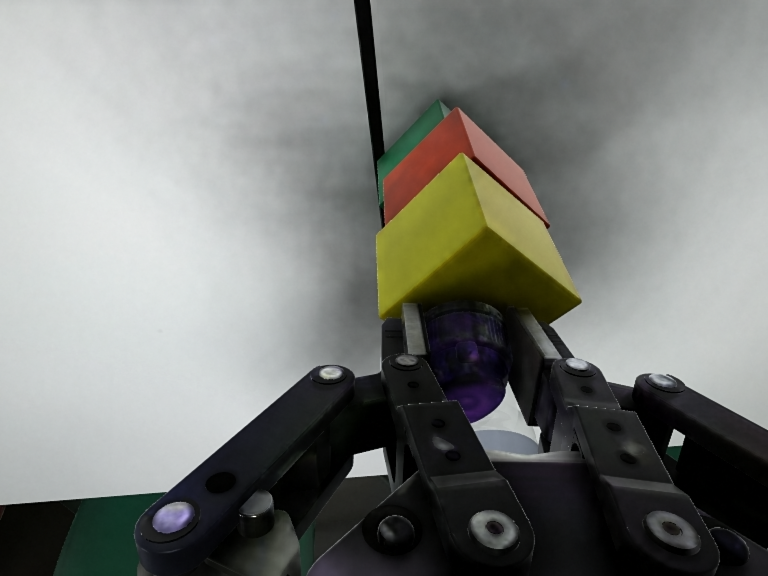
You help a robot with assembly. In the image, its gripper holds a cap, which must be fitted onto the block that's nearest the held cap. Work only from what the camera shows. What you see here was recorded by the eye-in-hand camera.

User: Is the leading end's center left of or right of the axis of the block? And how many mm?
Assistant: 8 mm left
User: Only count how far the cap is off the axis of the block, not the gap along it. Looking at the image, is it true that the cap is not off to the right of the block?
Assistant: Yes
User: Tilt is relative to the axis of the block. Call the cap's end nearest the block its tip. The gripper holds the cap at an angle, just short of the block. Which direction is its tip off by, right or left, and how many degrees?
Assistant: Right, 3 degrees
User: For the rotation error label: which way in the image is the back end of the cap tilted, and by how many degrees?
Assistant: Left, 3°
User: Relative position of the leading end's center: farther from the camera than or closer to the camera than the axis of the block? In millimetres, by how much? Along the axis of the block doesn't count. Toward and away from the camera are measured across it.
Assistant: 6 mm farther
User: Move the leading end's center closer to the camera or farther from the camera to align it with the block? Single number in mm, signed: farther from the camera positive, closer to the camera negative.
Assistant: -6
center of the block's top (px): [480, 311]
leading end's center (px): [459, 331]
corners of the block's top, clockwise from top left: [377, 319], [486, 225], [584, 302], [475, 375]
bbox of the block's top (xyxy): [377, 225, 584, 375]
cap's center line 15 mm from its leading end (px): [464, 366]
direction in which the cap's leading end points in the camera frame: [0.01, -0.69, 0.73]
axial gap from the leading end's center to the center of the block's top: 2 mm
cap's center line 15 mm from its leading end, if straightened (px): [466, 365]
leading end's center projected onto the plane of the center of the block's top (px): [459, 327]
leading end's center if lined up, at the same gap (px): [481, 315]
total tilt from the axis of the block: 3°
